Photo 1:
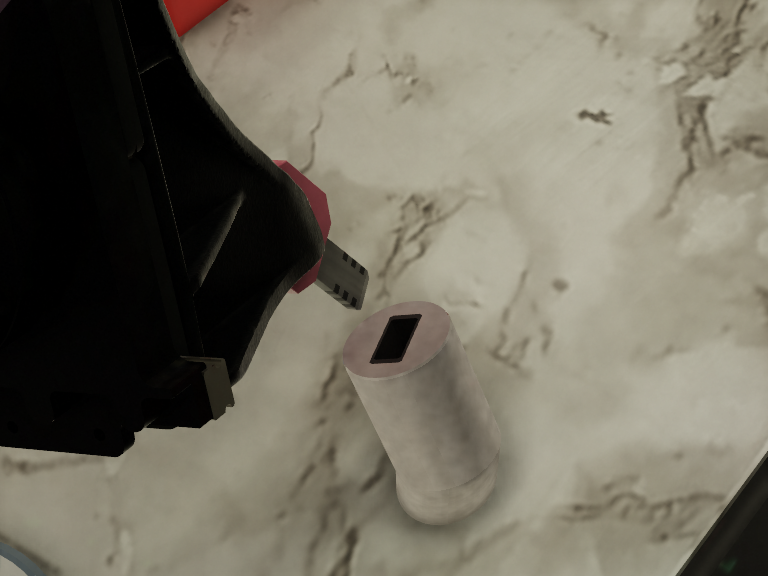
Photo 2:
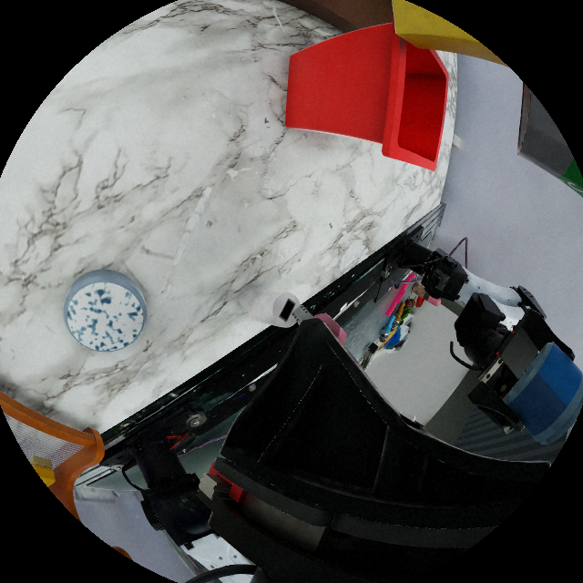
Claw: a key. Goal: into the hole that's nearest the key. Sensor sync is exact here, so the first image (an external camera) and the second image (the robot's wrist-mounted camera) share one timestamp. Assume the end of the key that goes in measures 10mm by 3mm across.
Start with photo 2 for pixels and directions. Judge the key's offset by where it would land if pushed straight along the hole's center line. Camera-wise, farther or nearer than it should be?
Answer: Nearer
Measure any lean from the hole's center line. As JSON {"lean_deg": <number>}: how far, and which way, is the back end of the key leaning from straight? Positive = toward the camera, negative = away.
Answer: {"lean_deg": 14}
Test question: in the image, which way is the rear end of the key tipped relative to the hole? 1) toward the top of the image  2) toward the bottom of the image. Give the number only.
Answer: 2
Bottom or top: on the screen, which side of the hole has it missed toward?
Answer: top
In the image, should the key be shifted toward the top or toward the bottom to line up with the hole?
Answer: Toward the bottom
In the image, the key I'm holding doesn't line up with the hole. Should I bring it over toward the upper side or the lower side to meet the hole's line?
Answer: lower
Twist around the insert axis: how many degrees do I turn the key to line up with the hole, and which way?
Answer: 8°, counterclockwise
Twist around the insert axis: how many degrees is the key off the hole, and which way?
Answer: 8°, clockwise
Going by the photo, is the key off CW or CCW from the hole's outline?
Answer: It's off 8° CW.
